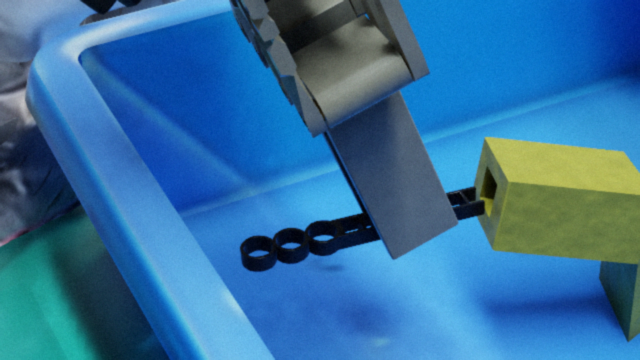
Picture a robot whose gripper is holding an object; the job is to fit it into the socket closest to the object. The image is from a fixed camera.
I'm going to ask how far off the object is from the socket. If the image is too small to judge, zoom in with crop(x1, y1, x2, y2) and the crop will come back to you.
crop(400, 120, 530, 250)
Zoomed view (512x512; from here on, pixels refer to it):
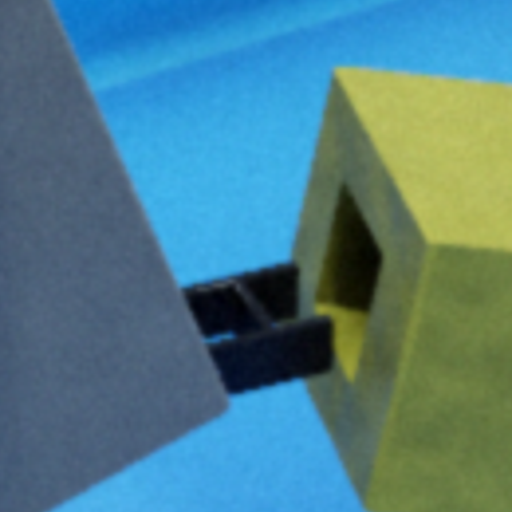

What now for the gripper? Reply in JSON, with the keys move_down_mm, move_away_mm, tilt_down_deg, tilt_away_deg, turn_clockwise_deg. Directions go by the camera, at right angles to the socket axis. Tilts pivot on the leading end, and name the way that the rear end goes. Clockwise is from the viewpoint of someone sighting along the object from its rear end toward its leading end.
{"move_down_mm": -2.7, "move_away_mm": 1.1, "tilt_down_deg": -18, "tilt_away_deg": 3, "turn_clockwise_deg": -11}

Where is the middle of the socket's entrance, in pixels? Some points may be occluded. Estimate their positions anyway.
x=347, y=281

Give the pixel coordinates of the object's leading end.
x=313, y=315

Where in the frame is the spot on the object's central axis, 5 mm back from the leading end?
x=247, y=331

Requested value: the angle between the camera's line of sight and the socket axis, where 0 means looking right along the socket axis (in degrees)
73 deg

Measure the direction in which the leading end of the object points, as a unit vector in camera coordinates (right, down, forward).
[0.95, -0.22, 0.20]

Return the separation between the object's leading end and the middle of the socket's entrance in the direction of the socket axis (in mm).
2.6 mm

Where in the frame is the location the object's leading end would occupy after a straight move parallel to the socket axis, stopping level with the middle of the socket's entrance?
x=348, y=319

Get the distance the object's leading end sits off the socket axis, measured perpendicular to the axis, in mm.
2.9 mm
